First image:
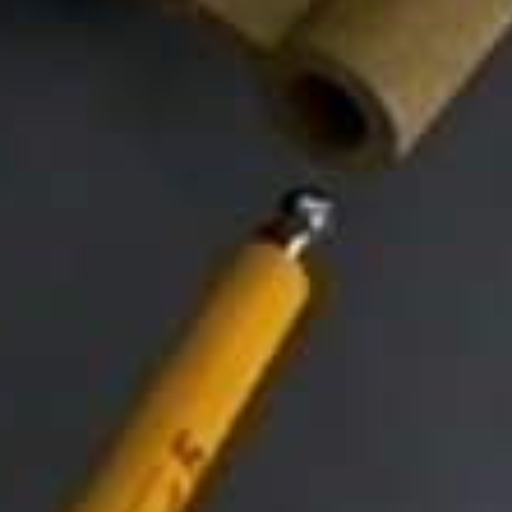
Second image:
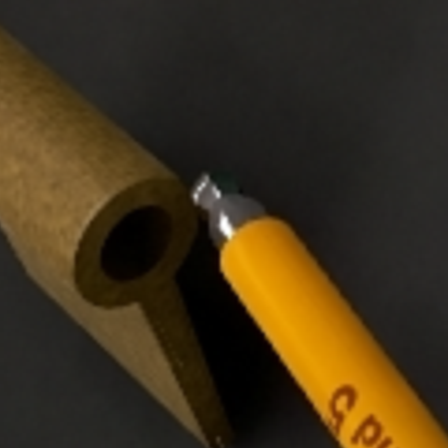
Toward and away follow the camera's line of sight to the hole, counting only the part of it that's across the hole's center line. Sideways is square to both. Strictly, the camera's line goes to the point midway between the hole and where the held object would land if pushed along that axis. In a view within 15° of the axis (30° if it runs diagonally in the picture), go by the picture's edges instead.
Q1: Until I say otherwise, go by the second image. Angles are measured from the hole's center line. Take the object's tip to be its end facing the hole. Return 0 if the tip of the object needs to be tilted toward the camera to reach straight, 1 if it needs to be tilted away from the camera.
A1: 0
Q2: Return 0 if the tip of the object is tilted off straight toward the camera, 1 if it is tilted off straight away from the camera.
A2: 1
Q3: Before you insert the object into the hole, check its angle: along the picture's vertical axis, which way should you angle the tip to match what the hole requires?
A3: Down
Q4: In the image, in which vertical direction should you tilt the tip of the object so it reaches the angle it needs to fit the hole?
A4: Down
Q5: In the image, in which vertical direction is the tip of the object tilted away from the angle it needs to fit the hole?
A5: Up
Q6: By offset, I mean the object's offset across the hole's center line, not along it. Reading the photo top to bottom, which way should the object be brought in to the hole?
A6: Toward the bottom
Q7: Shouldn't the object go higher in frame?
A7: No
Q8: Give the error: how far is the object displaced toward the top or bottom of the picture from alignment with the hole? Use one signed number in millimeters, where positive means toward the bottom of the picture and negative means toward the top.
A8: -9.0 mm
